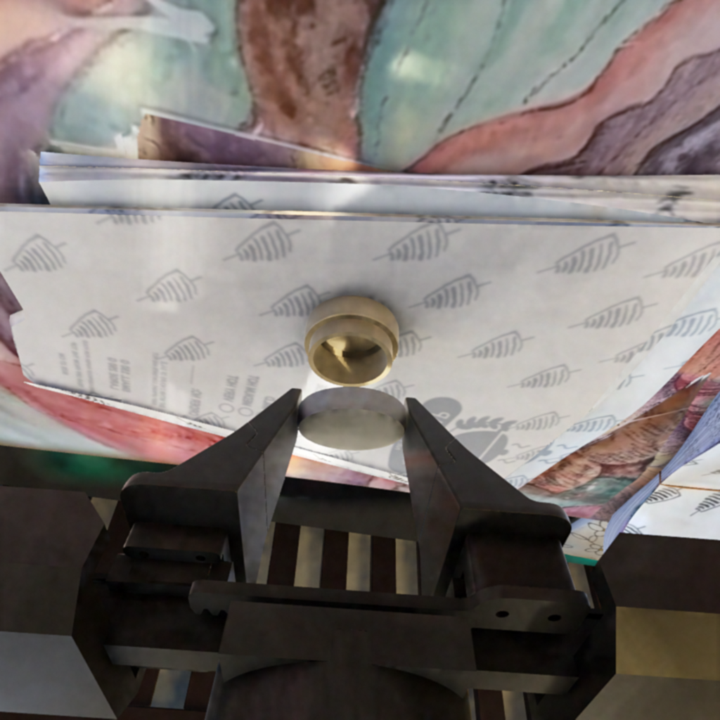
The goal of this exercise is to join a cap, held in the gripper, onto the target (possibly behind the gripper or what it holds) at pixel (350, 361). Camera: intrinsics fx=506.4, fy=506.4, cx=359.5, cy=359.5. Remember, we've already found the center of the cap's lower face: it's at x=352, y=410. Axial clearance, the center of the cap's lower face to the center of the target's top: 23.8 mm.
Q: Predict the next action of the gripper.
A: Swing the cap's back end 10° closer to the camera, pivoting on its leading end. Move the cap 1.9 mm left. Then guide it straight on.
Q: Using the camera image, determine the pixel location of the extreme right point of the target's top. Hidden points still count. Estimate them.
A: x=392, y=363
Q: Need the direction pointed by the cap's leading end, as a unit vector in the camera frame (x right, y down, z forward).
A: [0.03, -0.86, 0.51]
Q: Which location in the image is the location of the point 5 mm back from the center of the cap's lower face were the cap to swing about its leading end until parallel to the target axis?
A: x=351, y=422
